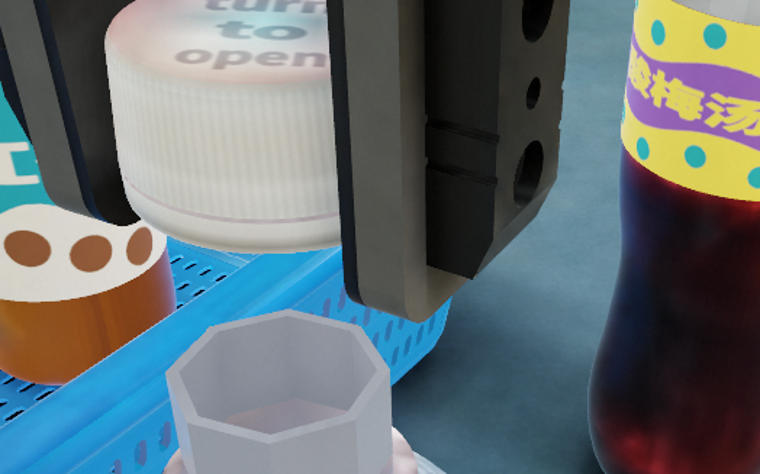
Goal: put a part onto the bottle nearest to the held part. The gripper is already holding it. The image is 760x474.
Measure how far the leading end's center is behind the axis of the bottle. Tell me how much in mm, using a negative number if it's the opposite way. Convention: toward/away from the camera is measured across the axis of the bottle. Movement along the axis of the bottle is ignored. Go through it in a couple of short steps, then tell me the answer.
Leading end at (284, 177), bottle at (279, 371)
Gap along the axis ≈ 25.2 mm
Pushed straight on, it lands at (301, 365)
Its miss has a component of 3.4 px away from the viewer
Scale that way ≈ 5.12 px/mm
Offset = 3.4 / 5.12 = 0.7 mm
Answer: +0.7
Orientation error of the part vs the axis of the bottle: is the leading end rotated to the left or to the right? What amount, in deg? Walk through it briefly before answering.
Leading end at (284, 177)
10 mm back along its center line: (273, 87)
If it were straight, that would be at (275, 87)
The difference has a component of 2.3 px to the left
At about 10.42 px/mm, that's 2.3 / 10.42 = 0.2 mm
Its top leans asin(0.2 / 10) = 1° that way, so its leading end points to the right
Answer: 1° right
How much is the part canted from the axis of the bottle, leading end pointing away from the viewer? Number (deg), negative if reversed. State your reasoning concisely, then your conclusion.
If it were straight, the part would be seen about 62° from end-on
It's seen about 62° from end-on
Its top leans 62 - 62 = 0°
Answer: 0
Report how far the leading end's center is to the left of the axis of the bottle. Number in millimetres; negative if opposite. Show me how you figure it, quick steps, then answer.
Leading end at (284, 177), bottle at (279, 371)
Gap along the axis ≈ 25.2 mm
Pushed straight on, it lands at (301, 365)
Its miss has a component of 23.1 px to the right
Scale that way ≈ 8.72 px/mm
Offset = 23.1 / 8.72 = 2.6 mm
Answer: -2.6
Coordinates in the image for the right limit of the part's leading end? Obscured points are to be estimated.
(431, 167)
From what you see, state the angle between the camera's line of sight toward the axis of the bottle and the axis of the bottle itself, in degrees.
52
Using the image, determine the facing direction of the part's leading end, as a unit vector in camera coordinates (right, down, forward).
[-0.08, 0.78, 0.62]
